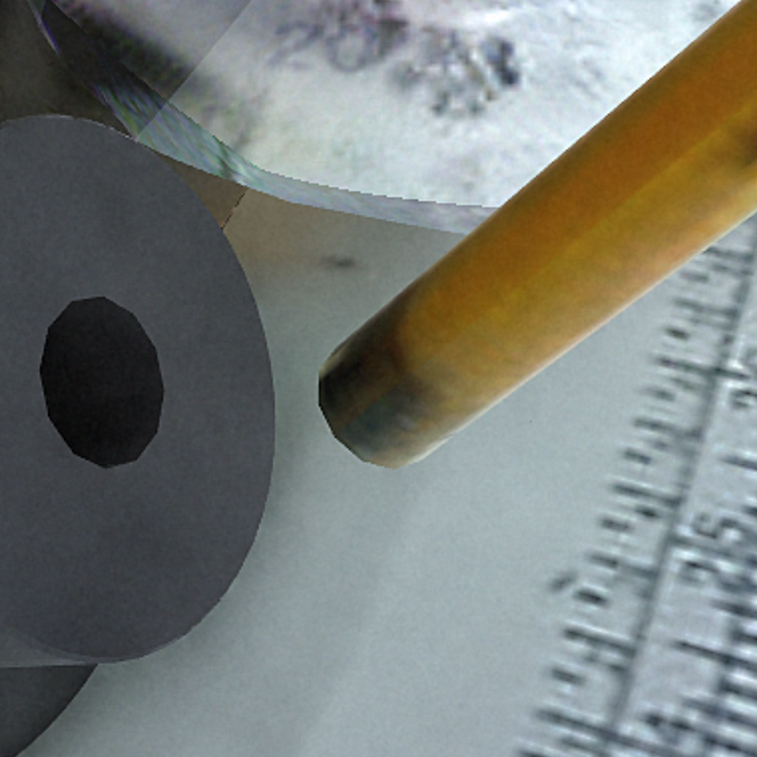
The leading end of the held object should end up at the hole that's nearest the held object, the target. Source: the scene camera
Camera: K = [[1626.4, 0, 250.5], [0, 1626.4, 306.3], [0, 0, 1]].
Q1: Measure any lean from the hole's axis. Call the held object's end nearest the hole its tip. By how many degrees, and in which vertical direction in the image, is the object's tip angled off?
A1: 19° down
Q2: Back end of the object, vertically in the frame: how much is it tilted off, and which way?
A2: 19°, up
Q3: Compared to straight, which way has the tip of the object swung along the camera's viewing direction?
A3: Away from the camera
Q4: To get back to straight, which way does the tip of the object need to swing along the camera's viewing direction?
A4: Toward the camera
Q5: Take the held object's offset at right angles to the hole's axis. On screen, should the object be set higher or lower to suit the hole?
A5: higher
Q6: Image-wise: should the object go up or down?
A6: Up
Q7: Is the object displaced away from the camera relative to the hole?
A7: Yes
